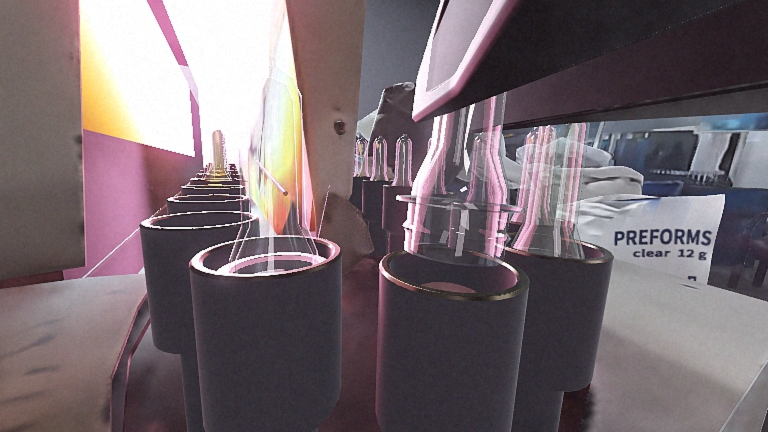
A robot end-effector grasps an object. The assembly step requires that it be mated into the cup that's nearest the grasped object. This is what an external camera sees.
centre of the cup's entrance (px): [450, 265]
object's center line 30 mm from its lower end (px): [465, 136]
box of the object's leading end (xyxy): [403, 242, 503, 266]
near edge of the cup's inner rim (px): [448, 290]
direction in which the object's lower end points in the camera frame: [-0.09, 0.99, 0.09]
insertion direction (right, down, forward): [-0.03, 0.99, 0.16]
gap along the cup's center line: 0.4 cm
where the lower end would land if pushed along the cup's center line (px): [450, 268]
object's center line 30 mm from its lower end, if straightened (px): [460, 134]
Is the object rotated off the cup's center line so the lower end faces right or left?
left
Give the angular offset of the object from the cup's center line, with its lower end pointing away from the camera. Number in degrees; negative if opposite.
-5
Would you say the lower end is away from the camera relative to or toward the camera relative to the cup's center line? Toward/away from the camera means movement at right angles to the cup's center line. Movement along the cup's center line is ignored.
toward
